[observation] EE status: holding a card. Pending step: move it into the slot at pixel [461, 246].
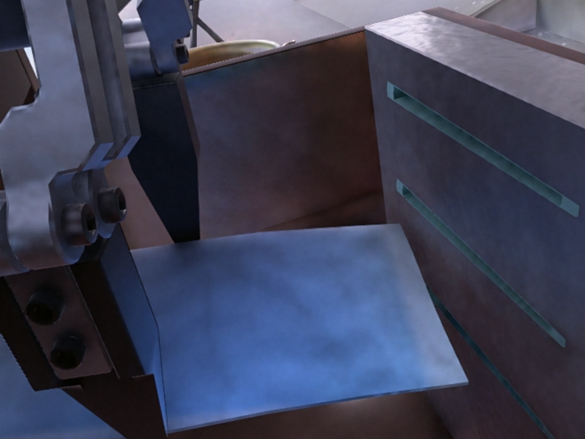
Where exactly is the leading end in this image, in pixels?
(429, 288)
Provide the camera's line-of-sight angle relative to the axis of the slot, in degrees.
66°
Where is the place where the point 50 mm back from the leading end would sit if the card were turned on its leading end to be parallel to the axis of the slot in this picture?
(265, 349)
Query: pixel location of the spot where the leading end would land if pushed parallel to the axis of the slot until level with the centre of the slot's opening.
(459, 277)
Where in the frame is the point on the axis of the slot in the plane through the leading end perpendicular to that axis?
(430, 257)
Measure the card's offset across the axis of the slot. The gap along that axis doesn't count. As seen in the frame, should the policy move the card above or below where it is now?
Above
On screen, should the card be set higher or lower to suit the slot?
higher
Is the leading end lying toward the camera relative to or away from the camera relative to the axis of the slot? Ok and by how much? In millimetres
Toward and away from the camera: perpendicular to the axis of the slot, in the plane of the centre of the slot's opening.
away, 9.9 mm
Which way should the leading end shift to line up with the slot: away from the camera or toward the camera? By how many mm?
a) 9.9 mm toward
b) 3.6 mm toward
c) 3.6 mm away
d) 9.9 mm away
a
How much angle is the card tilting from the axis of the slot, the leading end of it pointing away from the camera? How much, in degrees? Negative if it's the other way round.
-8
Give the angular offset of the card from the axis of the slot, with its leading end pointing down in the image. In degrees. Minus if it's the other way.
13
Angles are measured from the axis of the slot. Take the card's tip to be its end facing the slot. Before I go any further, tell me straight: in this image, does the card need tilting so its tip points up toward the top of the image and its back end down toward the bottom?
Yes
